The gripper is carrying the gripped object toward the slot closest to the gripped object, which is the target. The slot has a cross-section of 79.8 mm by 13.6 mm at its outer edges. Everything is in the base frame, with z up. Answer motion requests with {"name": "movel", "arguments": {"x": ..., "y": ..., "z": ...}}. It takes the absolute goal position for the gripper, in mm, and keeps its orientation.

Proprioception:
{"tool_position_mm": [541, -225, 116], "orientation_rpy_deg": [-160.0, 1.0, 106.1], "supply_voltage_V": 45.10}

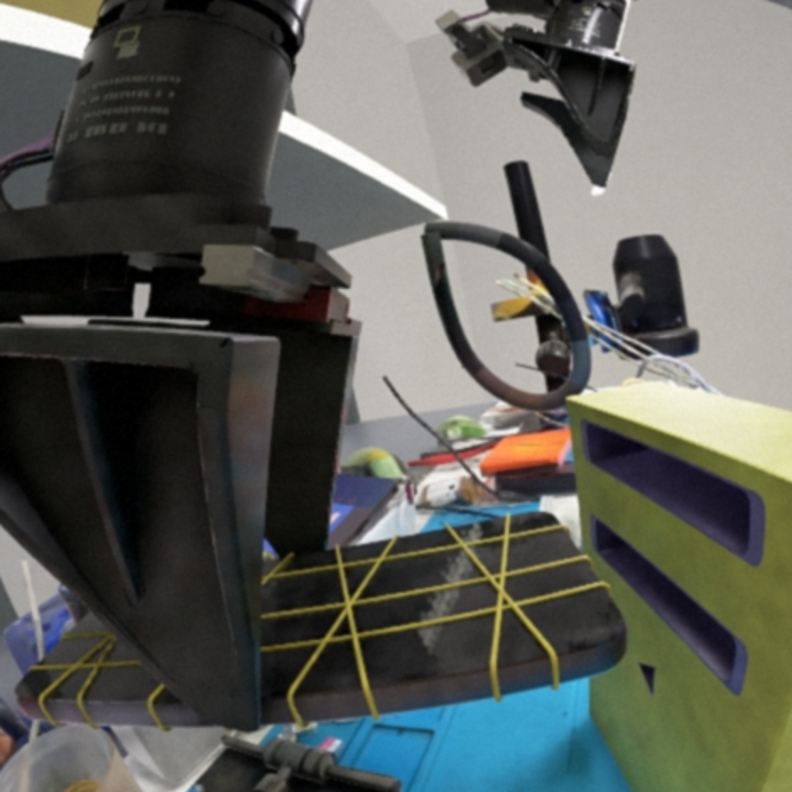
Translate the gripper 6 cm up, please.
{"name": "movel", "arguments": {"x": 541, "y": -225, "z": 176}}
